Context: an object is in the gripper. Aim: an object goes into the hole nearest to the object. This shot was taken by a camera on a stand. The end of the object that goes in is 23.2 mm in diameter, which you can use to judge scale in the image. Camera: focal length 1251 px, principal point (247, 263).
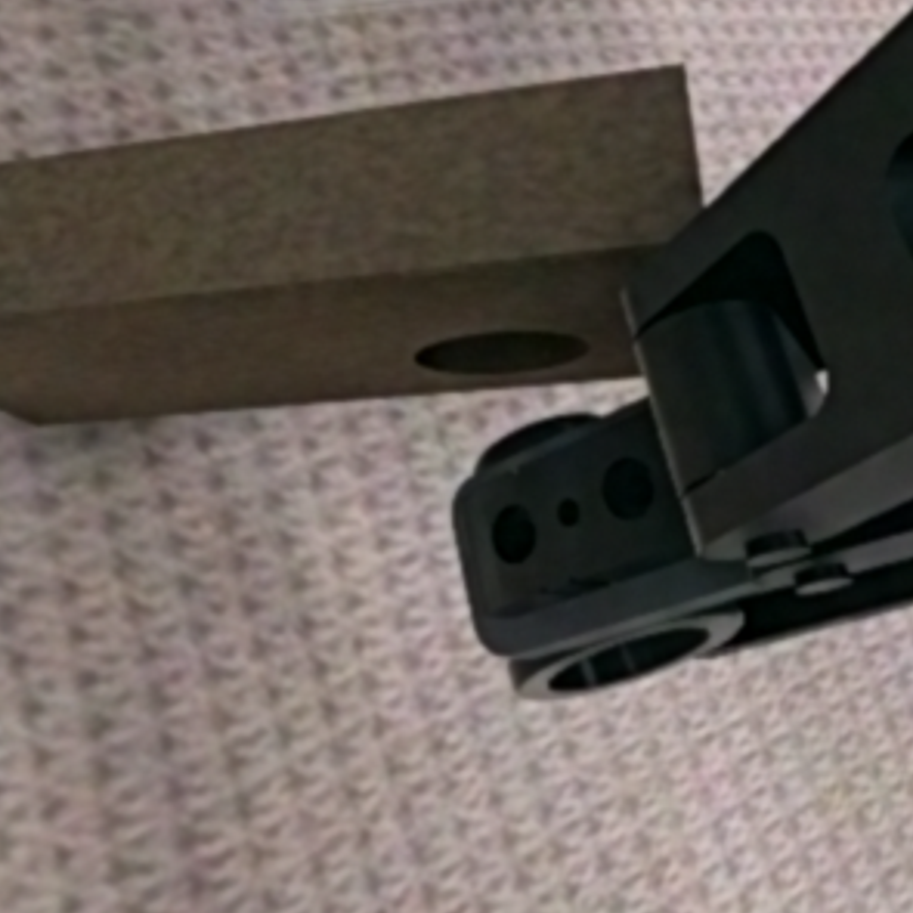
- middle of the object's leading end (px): (540, 445)
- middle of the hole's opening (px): (500, 354)
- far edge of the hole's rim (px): (503, 373)
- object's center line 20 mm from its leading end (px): (596, 582)
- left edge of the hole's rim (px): (414, 360)
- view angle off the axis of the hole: 76°
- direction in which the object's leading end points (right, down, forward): [-0.24, -0.81, 0.54]
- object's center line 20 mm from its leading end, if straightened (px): (553, 594)
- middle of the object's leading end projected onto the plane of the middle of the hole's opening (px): (531, 345)
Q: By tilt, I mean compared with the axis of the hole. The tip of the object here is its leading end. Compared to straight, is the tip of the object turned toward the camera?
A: No
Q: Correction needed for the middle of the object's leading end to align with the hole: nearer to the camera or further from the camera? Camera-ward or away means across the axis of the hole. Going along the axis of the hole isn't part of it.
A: further
